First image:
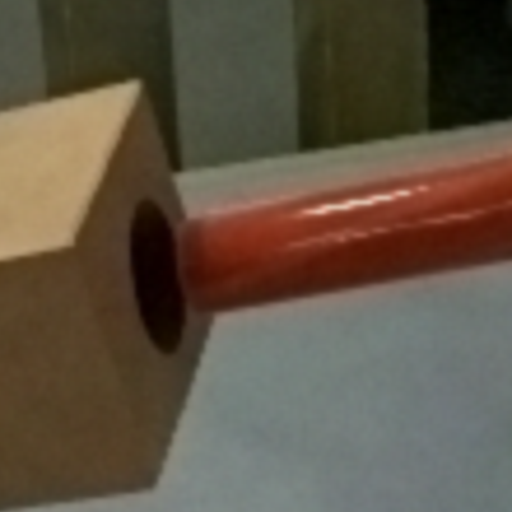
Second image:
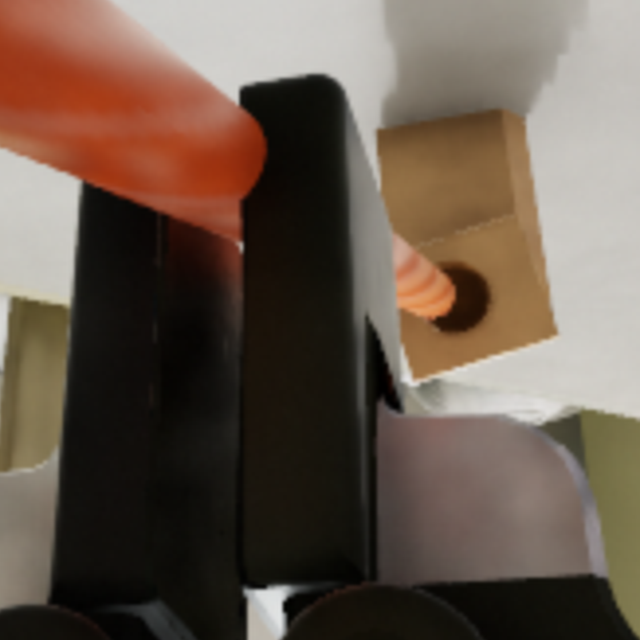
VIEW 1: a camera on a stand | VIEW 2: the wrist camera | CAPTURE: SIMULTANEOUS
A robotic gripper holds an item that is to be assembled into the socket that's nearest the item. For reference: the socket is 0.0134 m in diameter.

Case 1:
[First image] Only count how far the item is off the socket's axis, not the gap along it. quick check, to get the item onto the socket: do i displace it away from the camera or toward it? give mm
toward the camera, 4 mm
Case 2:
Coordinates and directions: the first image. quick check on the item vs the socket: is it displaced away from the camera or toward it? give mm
away from the camera, 4 mm
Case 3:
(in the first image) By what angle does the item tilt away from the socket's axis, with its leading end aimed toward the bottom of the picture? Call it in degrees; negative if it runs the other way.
0
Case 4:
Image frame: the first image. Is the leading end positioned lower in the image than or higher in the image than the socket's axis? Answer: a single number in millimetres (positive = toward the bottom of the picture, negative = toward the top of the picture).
0
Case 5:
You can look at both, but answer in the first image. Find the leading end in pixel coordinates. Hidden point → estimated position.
(190, 268)
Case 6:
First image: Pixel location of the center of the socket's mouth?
(158, 277)
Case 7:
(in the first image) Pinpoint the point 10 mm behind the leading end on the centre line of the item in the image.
(305, 246)
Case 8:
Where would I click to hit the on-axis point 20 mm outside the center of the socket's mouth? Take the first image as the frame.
(393, 231)
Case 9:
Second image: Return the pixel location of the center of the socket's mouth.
(452, 296)
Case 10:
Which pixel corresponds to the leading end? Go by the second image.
(431, 294)
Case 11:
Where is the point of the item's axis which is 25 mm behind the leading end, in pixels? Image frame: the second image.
(417, 285)
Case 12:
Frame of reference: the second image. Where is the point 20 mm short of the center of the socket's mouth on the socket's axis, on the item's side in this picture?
(446, 291)
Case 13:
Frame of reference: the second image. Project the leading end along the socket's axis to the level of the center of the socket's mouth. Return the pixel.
(431, 294)
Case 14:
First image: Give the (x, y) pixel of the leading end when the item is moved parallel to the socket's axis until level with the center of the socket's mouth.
(171, 271)
